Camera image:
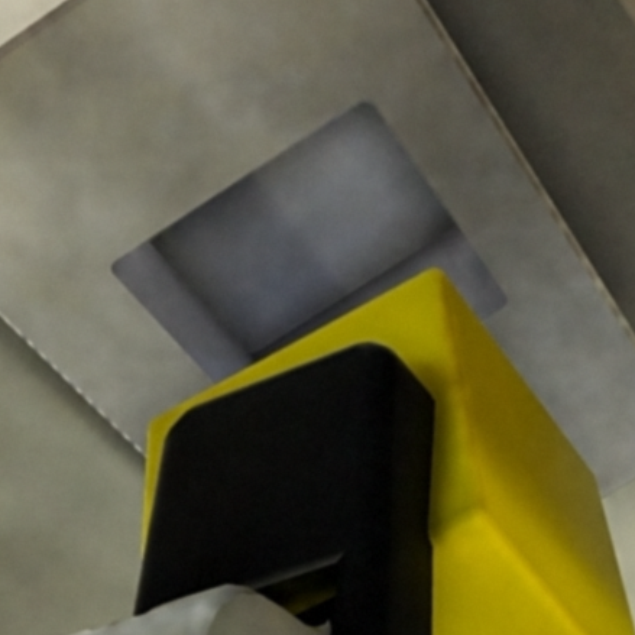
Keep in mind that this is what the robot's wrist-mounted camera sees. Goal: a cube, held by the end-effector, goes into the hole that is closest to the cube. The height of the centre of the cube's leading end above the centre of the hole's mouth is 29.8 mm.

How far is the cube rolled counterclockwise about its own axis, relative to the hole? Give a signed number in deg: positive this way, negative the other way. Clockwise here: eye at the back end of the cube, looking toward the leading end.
1
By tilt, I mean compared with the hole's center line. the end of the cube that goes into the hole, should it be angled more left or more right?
left
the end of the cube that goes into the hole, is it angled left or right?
right
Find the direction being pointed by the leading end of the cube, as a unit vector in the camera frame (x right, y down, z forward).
[-0.09, -0.66, 0.74]
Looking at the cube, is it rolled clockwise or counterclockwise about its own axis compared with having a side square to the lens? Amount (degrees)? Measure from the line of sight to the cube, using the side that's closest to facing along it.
27 degrees counterclockwise
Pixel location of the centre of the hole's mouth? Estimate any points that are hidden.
(318, 285)
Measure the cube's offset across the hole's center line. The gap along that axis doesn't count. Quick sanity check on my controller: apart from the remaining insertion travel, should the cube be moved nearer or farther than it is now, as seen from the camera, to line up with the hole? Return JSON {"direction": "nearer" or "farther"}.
{"direction": "farther"}
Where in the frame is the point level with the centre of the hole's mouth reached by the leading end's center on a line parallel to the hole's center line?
(316, 269)
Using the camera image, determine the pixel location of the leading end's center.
(378, 447)
